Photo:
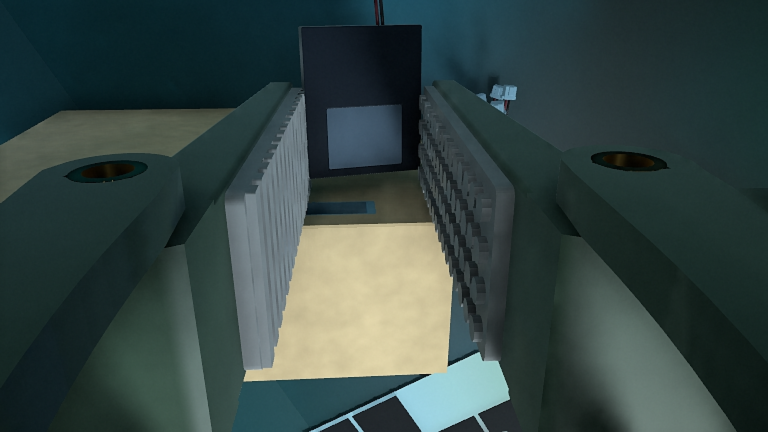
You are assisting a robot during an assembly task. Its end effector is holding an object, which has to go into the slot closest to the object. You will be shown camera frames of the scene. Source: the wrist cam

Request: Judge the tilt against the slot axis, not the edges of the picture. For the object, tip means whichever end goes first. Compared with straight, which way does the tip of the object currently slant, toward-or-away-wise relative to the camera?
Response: Toward the camera
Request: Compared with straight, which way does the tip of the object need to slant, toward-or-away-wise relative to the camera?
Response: Away from the camera
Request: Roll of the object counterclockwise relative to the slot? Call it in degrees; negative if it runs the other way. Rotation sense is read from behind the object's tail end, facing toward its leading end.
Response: +12.0
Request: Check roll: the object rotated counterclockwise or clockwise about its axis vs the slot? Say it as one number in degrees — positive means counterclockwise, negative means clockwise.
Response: +12.0
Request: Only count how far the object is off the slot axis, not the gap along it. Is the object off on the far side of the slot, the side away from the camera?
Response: Yes
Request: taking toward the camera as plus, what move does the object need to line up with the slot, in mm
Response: +6.7 mm
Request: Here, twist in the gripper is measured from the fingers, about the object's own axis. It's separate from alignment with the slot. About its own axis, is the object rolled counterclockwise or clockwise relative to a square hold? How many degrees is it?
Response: 13.1° counterclockwise
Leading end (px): [364, 171]
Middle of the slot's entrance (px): [306, 208]
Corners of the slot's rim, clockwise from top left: [245, 204], [367, 201], [368, 213], [241, 216]
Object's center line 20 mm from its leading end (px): [361, 78]
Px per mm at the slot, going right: 4.8
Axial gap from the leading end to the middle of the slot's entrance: 5.5 mm
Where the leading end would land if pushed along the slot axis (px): [364, 194]
